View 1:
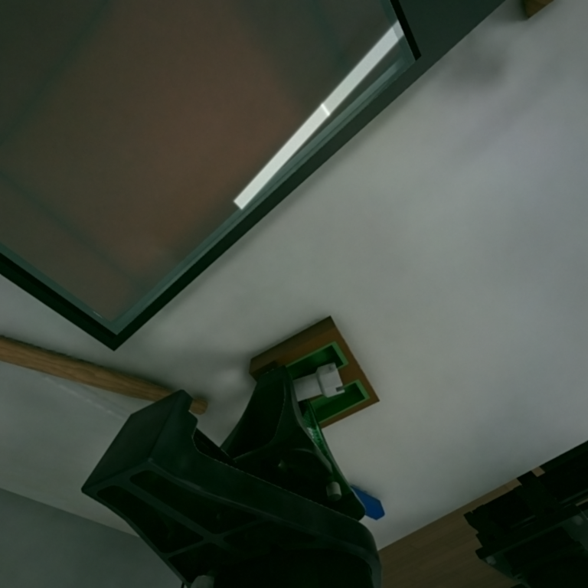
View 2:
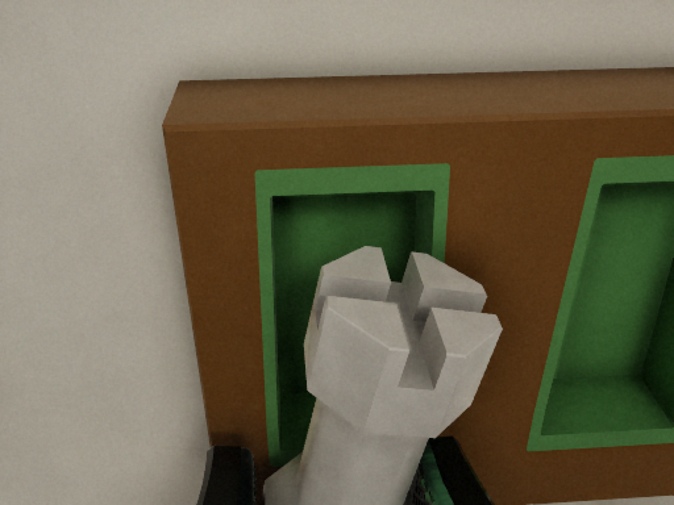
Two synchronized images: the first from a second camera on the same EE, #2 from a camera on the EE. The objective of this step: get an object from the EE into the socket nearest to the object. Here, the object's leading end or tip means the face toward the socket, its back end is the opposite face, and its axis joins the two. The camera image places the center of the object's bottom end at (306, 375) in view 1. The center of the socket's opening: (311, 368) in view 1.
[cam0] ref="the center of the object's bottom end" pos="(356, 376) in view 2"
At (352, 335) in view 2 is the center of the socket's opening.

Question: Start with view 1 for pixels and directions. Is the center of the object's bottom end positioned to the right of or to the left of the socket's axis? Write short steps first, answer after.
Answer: Leading end at (306, 375), socket at (311, 368)
Gap along the axis ≈ 3.4 mm
Pushed straight in, it lands at (305, 371)
Its miss has a component of 5.7 px to the left
Scale that way ≈ 1.31 px/mm
Offset = 5.7 / 1.31 = 4.4 mm
Answer: Left
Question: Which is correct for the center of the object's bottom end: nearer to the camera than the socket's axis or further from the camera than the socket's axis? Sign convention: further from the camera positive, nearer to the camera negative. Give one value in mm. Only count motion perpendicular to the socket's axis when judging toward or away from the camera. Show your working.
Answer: View 1: leading end at (306, 375), socket at (311, 368)
View 2: leading end at (356, 376), socket at (352, 335)
Let g be the gap along the axis, d the offset away from view 1's camera, and s the offset to the right in view 1
s ≈ -4.3 mm
In view 1 it looks 3.7 mm out along the axis: 0.66 g + 0.75 d + 0.01 s = 3.7
In view 2 it looks -0.1 mm across the axis (right is positive): 0.9 d + 0.44 s = -0.1
Solving: g = 3.4 mm, d = 2.0 mm
Answer: 2.0
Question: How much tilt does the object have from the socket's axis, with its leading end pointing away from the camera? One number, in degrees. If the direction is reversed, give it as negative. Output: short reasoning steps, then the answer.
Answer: If it were straight, the object would be seen about 43° from end-on
It's seen about 44° from end-on
Its back end leans 44 - 43 = 1° further from the camera, so its leading end points nearer to the camera
Answer: -1
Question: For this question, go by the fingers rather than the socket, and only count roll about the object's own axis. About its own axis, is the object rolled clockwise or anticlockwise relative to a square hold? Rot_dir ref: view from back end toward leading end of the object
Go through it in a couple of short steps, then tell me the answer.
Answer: Across its leading end, its midline runs from (278, 384) to (335, 365)
Square in the fingers, that would run from (280, 387) to (333, 362)
So it's rolled about 10° clockwise
Answer: Clockwise
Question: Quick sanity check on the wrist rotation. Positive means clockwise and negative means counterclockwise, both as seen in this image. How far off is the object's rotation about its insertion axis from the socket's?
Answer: 12°
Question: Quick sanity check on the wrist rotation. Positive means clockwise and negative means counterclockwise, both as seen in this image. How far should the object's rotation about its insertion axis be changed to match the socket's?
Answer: -12°
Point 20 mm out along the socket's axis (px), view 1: (315, 388)
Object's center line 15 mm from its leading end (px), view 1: (309, 390)
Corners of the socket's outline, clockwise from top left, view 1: (277, 372), (331, 343), (344, 365), (292, 391)
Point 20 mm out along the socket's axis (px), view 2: (366, 441)
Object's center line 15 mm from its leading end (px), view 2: (370, 458)
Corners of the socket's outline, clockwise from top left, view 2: (261, 196), (443, 189), (421, 442), (279, 450)
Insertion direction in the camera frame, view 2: [-0.07, -0.53, 0.85]
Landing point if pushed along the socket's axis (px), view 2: (354, 360)
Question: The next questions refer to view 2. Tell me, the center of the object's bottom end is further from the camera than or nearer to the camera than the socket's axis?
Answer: Further
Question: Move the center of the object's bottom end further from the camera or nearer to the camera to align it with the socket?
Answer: Nearer
